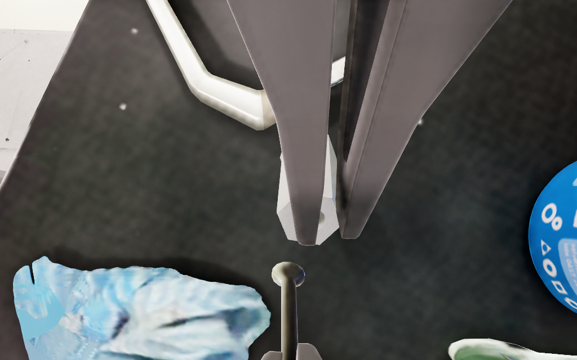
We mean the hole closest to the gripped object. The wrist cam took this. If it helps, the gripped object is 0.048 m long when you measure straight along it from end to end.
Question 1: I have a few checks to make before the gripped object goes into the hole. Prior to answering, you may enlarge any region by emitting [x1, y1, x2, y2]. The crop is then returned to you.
[130, 100, 390, 360]
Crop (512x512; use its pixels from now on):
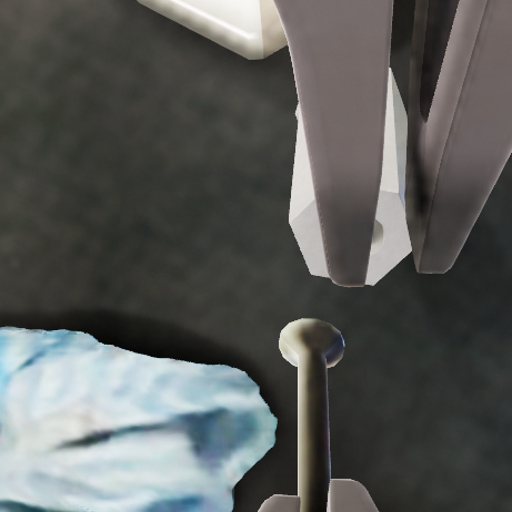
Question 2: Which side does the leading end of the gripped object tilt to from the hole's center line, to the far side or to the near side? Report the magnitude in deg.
0.8 deg to the far side
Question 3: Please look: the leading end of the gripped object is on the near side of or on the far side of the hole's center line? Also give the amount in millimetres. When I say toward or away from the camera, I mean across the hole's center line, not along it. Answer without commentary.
2.5 mm to the near side
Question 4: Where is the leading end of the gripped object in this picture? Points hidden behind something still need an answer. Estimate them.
[311, 340]
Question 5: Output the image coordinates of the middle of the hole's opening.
[353, 234]
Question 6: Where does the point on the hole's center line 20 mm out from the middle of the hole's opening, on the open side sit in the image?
[353, 317]
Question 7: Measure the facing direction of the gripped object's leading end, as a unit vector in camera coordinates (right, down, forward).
[0.02, -0.47, 0.88]
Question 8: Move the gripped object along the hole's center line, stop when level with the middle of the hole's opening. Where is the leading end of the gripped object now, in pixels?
[318, 218]
